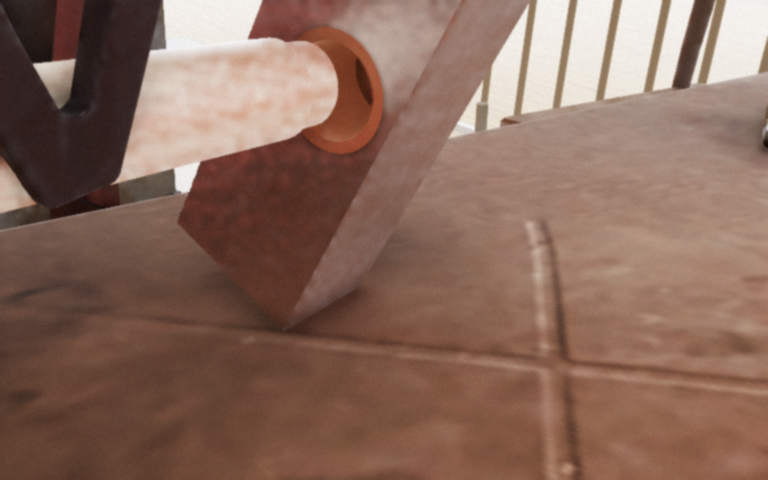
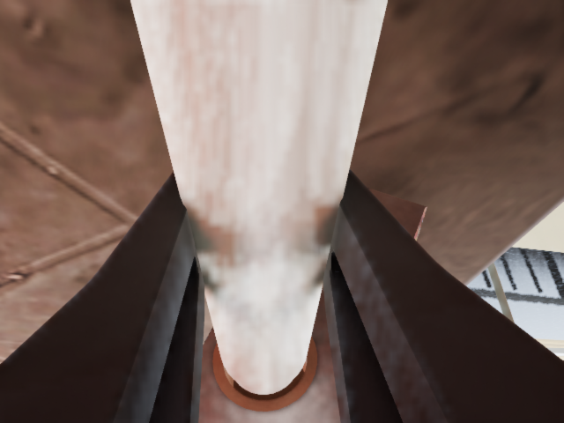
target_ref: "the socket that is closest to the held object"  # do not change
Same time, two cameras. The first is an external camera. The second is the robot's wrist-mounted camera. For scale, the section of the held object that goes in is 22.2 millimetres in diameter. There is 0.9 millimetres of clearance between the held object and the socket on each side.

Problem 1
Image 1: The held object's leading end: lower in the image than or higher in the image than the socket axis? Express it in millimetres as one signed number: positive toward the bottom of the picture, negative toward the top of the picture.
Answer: -3.3
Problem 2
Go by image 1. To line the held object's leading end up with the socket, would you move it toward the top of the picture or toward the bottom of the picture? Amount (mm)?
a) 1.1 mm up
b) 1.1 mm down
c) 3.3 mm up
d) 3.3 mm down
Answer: d
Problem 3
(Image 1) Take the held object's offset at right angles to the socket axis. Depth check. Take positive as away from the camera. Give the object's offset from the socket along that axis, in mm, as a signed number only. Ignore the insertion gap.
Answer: -1.2
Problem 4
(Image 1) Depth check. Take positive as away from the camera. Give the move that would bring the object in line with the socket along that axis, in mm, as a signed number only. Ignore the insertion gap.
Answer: +1.2
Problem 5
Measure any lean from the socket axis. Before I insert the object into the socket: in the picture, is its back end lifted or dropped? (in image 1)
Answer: Lifted
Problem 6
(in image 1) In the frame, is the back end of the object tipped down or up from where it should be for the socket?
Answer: up
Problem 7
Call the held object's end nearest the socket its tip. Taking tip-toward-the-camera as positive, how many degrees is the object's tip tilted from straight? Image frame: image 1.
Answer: 2 degrees
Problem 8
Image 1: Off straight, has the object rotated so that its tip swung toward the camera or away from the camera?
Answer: Toward the camera
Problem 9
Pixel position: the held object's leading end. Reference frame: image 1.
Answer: (308, 83)
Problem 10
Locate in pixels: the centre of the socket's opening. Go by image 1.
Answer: (331, 91)
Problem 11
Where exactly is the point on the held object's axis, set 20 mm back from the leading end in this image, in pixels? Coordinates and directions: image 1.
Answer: (243, 95)
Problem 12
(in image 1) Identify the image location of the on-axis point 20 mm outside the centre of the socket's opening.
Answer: (274, 109)
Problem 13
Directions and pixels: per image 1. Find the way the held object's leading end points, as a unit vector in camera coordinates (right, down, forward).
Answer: [0.62, -0.26, 0.74]
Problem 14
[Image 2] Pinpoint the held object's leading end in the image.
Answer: (264, 359)
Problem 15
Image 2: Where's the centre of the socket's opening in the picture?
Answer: (264, 357)
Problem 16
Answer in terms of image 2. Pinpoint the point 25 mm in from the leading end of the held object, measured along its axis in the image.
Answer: (263, 325)
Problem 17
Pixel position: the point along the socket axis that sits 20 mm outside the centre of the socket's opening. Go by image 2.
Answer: (259, 329)
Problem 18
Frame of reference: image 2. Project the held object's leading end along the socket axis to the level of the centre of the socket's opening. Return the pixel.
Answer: (265, 369)
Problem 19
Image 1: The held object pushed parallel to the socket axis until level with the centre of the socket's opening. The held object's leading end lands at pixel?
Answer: (330, 76)
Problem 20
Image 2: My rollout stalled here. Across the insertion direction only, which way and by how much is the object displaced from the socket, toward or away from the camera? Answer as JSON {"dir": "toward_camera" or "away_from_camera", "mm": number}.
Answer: {"dir": "toward_camera", "mm": 3.5}
